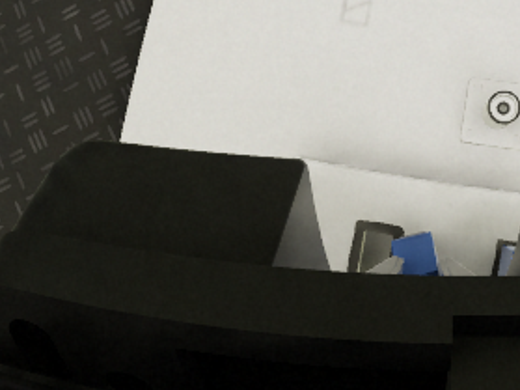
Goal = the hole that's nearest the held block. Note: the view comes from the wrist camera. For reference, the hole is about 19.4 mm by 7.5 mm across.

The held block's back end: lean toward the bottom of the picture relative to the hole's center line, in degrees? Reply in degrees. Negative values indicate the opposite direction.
+7
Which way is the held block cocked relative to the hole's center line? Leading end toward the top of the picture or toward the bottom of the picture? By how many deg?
Up, 7°
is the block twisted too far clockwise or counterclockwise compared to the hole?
counterclockwise
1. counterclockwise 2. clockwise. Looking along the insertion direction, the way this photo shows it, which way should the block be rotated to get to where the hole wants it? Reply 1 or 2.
2
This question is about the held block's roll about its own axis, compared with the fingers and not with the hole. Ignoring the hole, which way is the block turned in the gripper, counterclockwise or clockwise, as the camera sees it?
It's turned counterclockwise in the gripper.
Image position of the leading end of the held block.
(421, 268)
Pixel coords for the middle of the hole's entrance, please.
(372, 269)
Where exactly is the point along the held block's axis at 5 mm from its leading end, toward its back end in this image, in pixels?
(421, 273)
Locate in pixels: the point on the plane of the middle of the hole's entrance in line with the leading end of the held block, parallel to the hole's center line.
(421, 267)
